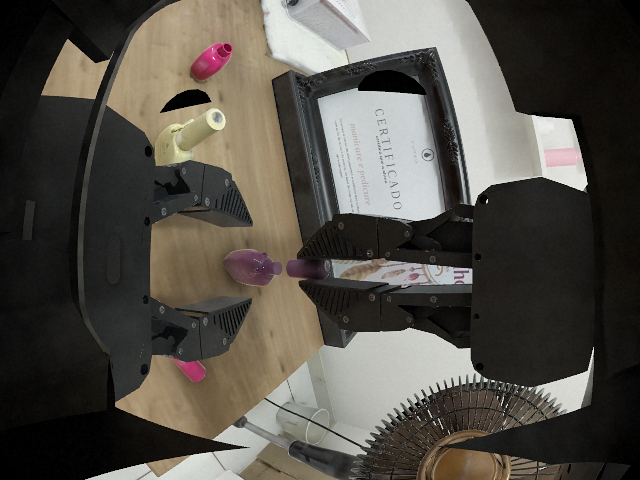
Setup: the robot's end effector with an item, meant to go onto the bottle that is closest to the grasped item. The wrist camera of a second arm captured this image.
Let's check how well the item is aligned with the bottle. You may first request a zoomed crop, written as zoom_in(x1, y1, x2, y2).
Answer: zoom_in(250, 230, 350, 330)
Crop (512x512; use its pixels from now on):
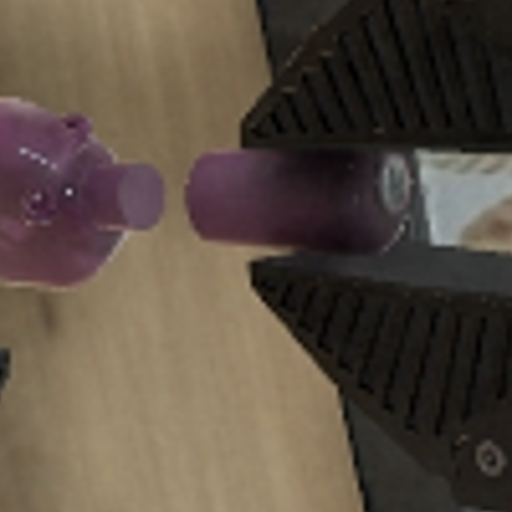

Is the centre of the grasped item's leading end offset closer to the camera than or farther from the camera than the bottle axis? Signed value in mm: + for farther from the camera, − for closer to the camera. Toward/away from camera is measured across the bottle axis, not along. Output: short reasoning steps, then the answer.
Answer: Leading end at [212, 196], bottle at [142, 196]
Gap along the axis ≈ 15.1 mm
Pushed straight on, it lands at [143, 196]
Its miss has a component of 0.6 px farther from the camera
Scale that way ≈ 4.05 px/mm
Offset = 0.6 / 4.05 = 0.1 mm
Final answer: +0.1

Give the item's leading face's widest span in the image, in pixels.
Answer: 95 px

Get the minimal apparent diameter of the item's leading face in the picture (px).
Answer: 57 px

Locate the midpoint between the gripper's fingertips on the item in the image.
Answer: [317, 195]

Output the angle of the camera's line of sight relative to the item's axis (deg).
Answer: 53 degrees

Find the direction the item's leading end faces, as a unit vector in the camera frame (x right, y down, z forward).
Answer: [-0.86, 0.05, 0.51]
